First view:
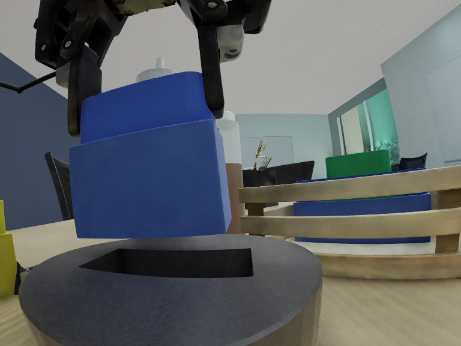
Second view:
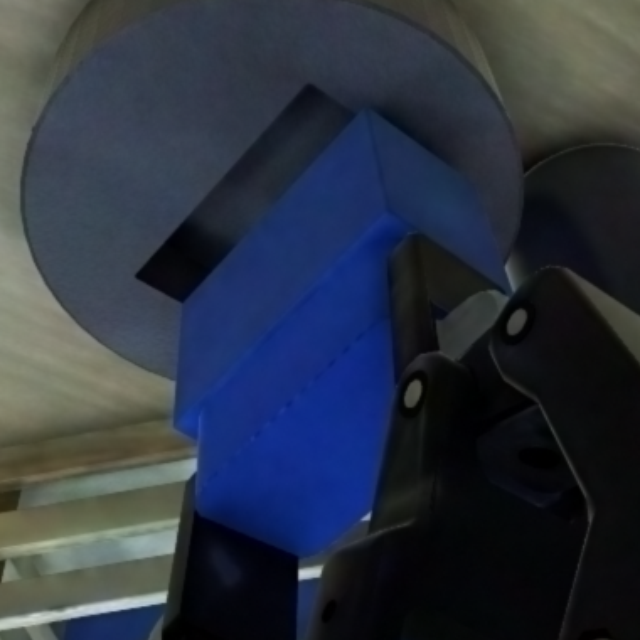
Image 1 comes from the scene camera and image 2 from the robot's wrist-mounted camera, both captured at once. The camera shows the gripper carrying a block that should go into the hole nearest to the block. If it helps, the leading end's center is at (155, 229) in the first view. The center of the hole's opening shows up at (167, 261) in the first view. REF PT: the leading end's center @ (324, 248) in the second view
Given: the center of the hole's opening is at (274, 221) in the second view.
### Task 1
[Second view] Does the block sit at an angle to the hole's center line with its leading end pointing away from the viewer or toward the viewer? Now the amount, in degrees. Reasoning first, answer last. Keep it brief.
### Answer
If it were straight, the block would be seen about 38° from end-on
It's seen about 35° from end-on
Its back end leans 38 - 35 = 3° toward the viewer, so its leading end points away from the viewer
Final answer: Away, 3°
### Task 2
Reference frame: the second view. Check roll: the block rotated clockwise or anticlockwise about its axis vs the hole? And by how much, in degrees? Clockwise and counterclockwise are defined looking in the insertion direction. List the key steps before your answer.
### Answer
Across its leading end, its midline runs from (235, 338) to (423, 147)
Matched to the hole, that would run from (237, 339) to (422, 146)
So it's rolled about 1° clockwise
Final answer: Clockwise, 1°
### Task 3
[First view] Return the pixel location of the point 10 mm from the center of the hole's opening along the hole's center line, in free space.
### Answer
(164, 236)
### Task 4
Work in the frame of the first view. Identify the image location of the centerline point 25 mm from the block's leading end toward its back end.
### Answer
(148, 170)
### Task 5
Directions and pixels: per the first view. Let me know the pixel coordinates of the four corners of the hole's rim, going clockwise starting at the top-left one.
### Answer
(77, 266), (119, 248), (250, 248), (253, 276)
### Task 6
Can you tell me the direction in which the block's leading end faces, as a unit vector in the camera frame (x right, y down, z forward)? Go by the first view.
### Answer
[0.11, 0.99, -0.04]
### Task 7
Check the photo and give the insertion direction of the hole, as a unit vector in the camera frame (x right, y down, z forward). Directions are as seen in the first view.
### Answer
[0.07, 1.00, -0.07]
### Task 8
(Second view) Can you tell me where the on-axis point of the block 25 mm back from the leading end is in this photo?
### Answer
(333, 321)
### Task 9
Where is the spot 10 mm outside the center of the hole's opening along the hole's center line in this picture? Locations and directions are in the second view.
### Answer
(275, 248)
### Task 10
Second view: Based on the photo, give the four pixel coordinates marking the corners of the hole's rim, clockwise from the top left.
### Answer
(308, 81), (425, 161), (246, 338), (133, 276)
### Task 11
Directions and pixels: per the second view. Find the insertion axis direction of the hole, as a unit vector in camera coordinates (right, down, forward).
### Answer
[-0.04, -0.59, 0.81]
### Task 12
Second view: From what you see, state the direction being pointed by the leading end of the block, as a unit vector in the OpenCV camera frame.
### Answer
[-0.05, -0.54, 0.84]
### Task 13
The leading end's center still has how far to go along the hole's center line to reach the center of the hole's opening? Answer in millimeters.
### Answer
11.1 mm
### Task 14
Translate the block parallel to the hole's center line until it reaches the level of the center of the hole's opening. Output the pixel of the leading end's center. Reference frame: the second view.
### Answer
(321, 217)
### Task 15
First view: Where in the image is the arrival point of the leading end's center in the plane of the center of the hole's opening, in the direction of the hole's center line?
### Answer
(157, 255)
